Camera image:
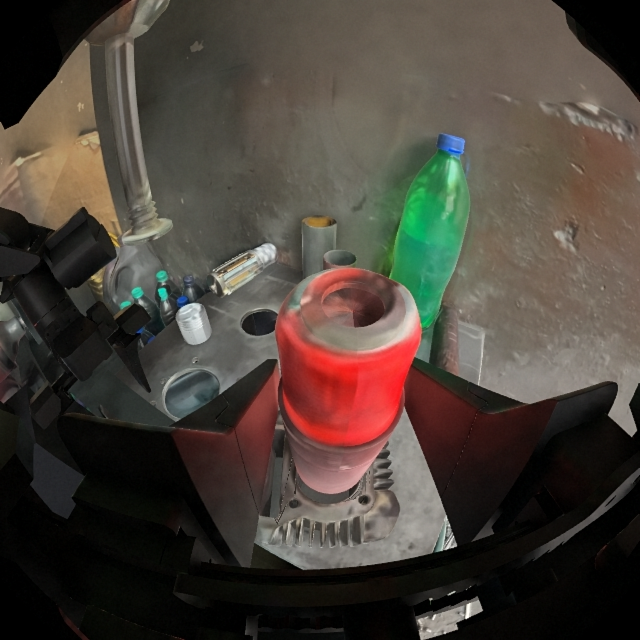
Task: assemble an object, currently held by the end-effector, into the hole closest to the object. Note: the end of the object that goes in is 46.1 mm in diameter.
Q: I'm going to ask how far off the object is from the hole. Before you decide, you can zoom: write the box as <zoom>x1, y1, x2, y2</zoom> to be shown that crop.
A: <zoom>170, 190, 560, 580</zoom>
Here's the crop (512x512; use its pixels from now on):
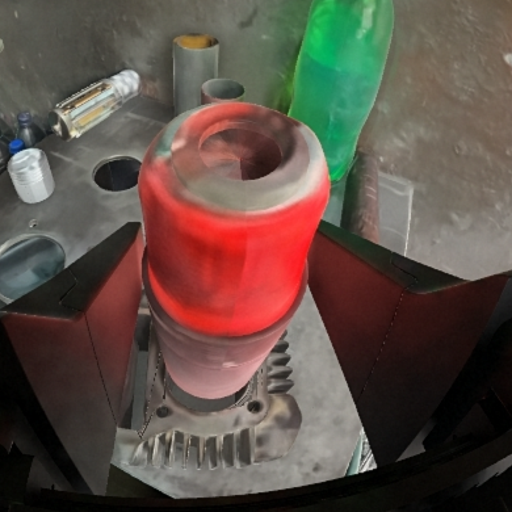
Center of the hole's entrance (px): (207, 372)
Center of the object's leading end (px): (211, 354)
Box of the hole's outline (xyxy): [165, 335, 248, 411]
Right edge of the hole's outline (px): (249, 378)
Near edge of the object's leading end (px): (203, 398)
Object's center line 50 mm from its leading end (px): (216, 321)
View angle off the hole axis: 17 deg
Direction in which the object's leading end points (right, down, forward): [-0.01, 0.69, 0.72]

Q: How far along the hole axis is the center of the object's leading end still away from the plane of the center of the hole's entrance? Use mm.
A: Hard to tell at this size: roughly 26 to 49 mm. A closer look would help.
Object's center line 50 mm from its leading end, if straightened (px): (218, 312)
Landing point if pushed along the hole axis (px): (208, 372)

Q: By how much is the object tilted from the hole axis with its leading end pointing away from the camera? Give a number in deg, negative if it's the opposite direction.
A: 4
